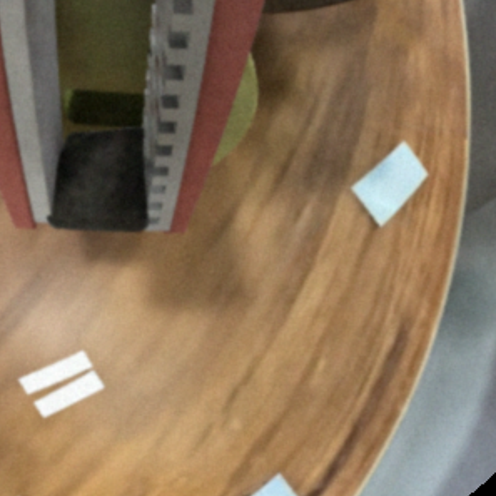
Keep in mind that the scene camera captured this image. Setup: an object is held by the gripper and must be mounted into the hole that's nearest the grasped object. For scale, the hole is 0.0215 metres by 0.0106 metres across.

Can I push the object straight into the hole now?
No. Tilt the object's back end 6° away from the camera, pivoting on its leading end. Roll it 8° clockwise, as seen from its back end. Then push it straight in.
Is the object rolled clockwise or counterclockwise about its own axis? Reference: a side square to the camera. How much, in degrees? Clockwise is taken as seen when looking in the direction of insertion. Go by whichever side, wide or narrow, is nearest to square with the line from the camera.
Counterclockwise, 14°
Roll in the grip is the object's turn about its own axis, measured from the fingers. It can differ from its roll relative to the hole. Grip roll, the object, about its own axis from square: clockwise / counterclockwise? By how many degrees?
Counterclockwise, 9°
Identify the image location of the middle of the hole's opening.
(114, 110)
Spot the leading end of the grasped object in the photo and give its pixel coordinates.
(107, 134)
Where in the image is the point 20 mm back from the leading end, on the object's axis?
(94, 219)
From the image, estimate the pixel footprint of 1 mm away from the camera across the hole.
3.3
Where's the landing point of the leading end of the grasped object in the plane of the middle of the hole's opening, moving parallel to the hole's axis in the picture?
(111, 104)
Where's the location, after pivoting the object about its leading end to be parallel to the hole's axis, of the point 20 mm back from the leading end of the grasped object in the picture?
(93, 225)
